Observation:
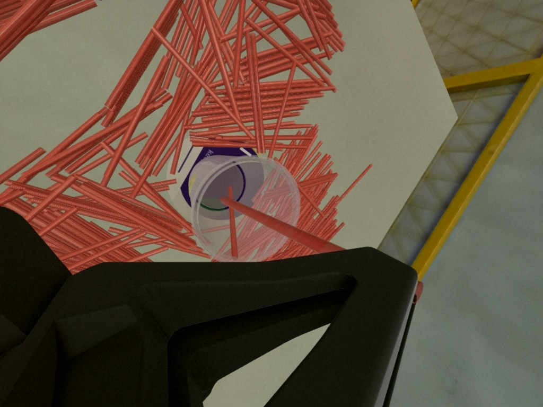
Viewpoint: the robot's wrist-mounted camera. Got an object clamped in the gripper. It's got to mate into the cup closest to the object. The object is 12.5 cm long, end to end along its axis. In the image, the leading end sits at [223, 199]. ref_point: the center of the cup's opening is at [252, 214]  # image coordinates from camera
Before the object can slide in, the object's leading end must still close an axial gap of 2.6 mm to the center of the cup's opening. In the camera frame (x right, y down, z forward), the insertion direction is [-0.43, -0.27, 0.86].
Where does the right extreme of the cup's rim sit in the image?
[296, 207]
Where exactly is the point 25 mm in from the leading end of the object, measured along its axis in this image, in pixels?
[238, 206]
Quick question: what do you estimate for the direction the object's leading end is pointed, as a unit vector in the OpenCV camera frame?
[-0.57, -0.20, 0.80]
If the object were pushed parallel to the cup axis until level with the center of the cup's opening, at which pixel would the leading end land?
[222, 198]
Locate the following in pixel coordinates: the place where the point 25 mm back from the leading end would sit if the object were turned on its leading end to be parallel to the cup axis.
[233, 209]
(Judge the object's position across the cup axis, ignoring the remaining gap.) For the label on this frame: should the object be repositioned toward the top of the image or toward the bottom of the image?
Bottom
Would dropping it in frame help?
Yes
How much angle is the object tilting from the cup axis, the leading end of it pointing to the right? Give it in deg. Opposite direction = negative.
-9
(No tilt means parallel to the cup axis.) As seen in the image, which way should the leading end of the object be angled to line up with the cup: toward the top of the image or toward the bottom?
top
